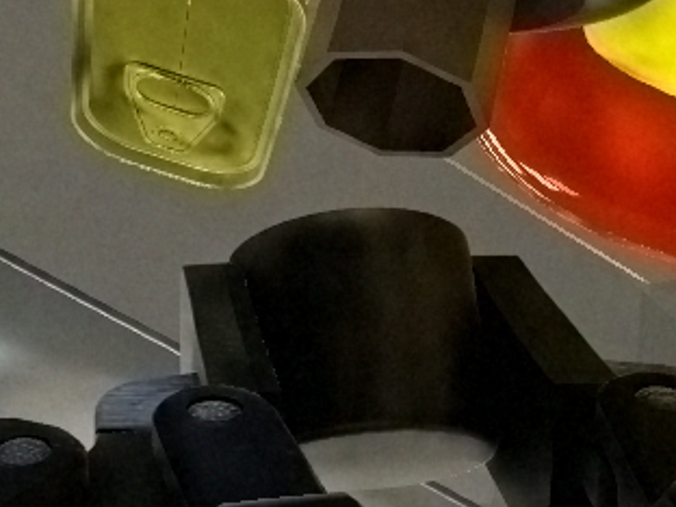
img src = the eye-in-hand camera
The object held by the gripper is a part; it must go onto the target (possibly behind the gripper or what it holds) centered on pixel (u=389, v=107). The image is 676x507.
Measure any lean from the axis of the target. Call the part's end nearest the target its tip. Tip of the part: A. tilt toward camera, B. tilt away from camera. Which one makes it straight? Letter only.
B
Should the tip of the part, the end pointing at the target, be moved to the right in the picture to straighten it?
Yes
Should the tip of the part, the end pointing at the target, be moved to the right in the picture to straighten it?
Yes
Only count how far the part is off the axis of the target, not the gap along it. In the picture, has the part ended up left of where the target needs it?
Yes
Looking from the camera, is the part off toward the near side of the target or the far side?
Far side
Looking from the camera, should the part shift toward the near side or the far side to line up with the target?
Near side
